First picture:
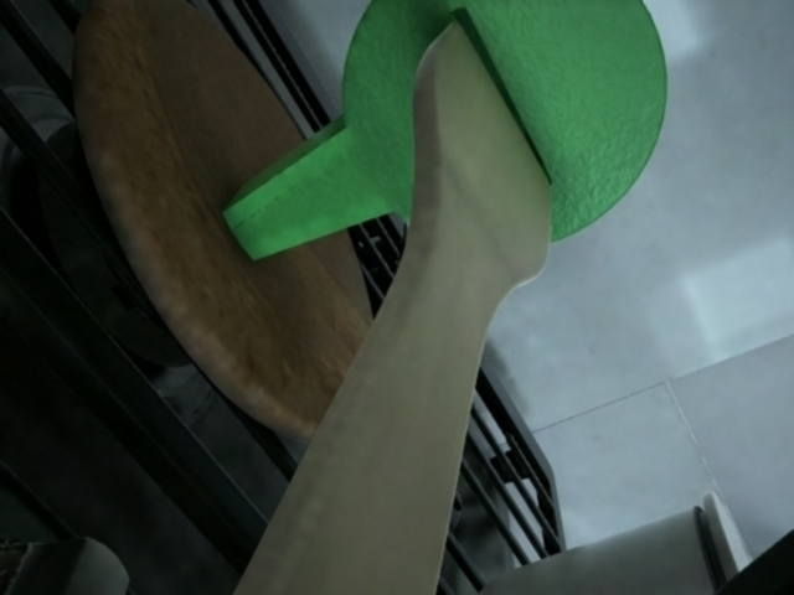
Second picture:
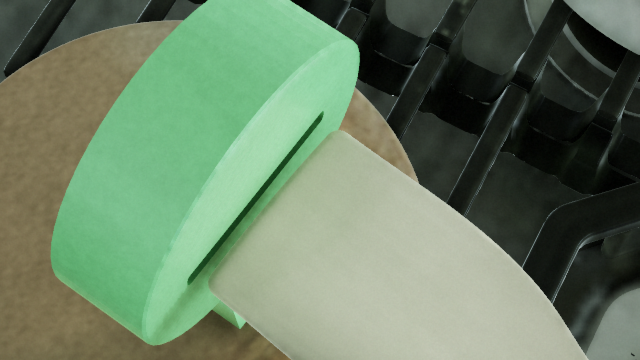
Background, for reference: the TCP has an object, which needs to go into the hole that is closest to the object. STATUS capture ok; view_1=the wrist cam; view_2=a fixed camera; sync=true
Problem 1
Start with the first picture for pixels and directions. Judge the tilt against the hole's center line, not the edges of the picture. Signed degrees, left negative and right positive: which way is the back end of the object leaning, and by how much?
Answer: -6°
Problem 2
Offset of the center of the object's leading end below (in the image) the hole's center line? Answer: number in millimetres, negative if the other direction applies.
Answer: 0.2
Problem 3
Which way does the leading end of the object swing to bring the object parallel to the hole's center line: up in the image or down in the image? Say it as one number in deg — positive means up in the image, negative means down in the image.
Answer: -1
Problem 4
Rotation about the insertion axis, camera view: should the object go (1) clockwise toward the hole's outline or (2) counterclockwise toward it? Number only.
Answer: 1
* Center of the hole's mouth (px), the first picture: x=501, y=102
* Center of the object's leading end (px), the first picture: x=502, y=106
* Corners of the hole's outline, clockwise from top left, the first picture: x=445, y=14, x=464, y=4, x=554, y=184, x=536, y=193
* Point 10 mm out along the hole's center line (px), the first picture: x=502, y=110
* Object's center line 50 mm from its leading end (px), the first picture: x=486, y=155
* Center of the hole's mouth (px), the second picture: x=257, y=196
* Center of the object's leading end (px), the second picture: x=268, y=202
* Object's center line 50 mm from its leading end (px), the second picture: x=412, y=313
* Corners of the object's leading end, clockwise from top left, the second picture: x=328, y=128, x=327, y=132, x=205, y=278, x=205, y=275
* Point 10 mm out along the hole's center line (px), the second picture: x=286, y=215
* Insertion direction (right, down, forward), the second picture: [-0.81, -0.54, 0.20]
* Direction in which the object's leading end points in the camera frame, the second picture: [-0.79, -0.60, 0.12]
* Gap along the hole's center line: 3.5 mm
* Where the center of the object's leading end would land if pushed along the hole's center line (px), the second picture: x=258, y=195
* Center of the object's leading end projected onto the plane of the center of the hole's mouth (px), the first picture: x=502, y=103
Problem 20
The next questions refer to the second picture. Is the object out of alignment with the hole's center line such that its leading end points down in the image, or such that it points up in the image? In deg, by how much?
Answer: Up, 3°
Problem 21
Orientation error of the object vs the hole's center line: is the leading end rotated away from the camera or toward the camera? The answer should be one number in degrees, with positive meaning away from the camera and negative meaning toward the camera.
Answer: -5
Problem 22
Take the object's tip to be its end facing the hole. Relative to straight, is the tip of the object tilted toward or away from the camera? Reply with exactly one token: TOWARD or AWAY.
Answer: TOWARD
